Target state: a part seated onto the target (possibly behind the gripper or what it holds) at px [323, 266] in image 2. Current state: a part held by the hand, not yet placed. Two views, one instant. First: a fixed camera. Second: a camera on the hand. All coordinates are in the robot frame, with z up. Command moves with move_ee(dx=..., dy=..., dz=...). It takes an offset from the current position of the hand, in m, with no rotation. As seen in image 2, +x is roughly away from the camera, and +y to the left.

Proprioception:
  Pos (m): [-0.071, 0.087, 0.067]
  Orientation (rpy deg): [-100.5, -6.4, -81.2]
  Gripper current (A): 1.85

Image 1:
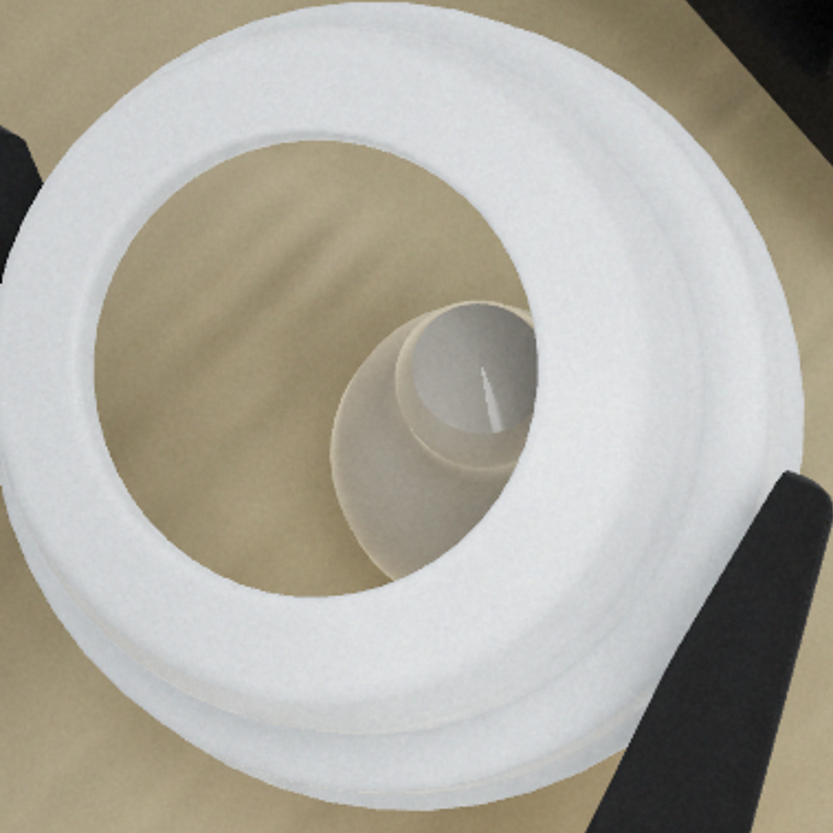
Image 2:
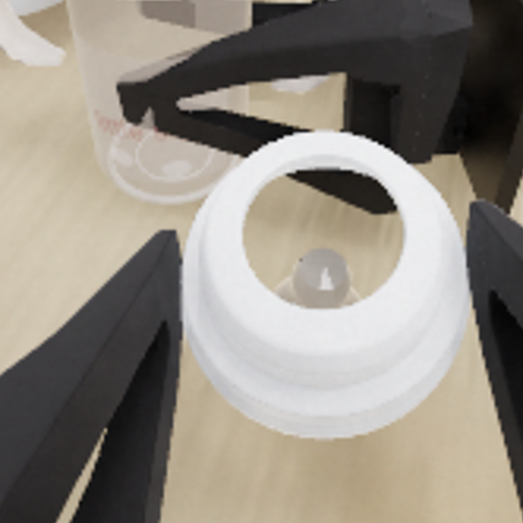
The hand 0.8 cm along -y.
move_ee(dx=0.000, dy=-0.008, dz=0.000)
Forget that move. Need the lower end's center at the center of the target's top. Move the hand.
move_ee(dx=0.007, dy=0.000, dz=-0.007)
